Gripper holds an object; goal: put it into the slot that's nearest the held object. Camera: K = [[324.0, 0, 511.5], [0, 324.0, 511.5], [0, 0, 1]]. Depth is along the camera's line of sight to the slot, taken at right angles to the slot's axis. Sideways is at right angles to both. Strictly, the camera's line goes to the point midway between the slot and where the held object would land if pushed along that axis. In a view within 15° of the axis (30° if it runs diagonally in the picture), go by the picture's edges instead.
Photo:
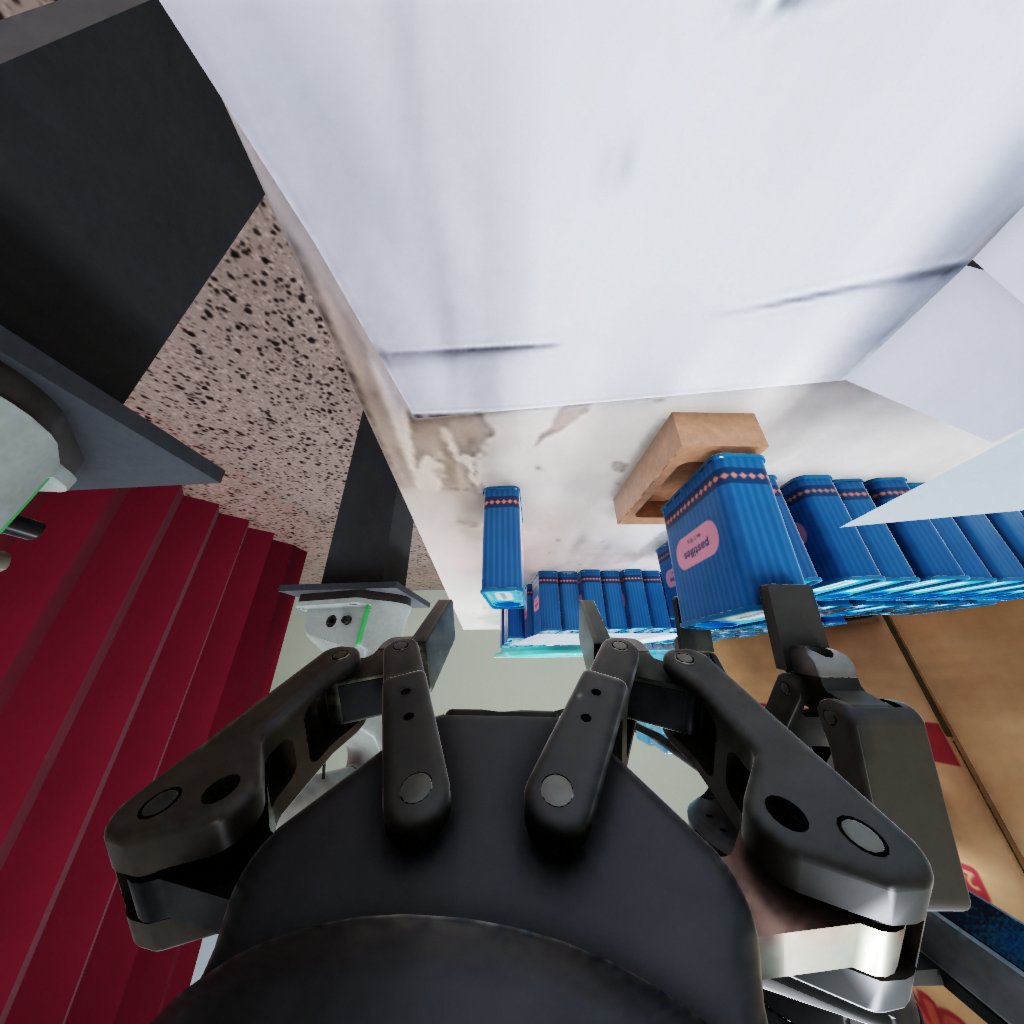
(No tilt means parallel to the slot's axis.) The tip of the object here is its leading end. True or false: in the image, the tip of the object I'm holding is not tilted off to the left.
True
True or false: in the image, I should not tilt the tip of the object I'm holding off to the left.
False
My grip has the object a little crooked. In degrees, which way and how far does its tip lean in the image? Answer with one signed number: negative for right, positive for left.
-3.3°
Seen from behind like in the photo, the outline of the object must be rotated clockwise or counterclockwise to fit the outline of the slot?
clockwise
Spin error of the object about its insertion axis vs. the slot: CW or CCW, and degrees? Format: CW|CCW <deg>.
CCW 1.8
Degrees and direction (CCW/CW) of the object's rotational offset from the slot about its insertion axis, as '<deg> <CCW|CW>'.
1.8 CCW
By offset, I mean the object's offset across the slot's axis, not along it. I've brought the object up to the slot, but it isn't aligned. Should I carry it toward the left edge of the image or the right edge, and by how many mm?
The left edge, 18.5 mm
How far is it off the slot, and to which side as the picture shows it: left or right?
18.5 mm to the right
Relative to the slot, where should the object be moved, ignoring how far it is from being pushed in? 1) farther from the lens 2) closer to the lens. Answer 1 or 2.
1
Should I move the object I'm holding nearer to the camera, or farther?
I should move it farther.
